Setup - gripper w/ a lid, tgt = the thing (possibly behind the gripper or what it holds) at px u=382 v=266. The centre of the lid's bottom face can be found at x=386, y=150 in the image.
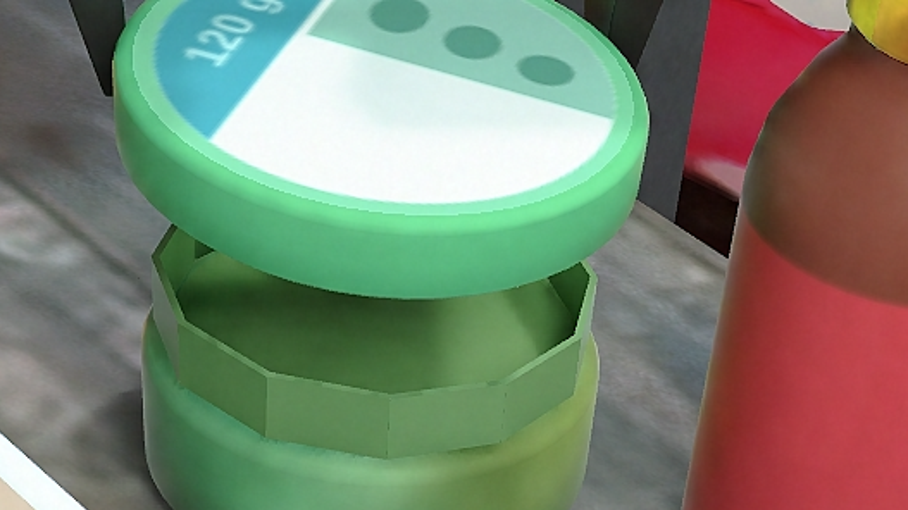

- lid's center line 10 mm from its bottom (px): x=389, y=101
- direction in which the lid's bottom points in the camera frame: [-0.23, 0.72, 0.65]
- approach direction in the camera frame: [-0.20, 0.76, 0.62]
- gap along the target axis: 30.0 mm
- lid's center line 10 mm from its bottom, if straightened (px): x=389, y=99
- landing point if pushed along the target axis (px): x=378, y=291

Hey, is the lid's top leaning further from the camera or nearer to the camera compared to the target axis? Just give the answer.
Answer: nearer

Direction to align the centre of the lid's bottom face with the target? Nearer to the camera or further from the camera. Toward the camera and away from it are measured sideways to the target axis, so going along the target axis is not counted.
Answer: further
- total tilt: 3°
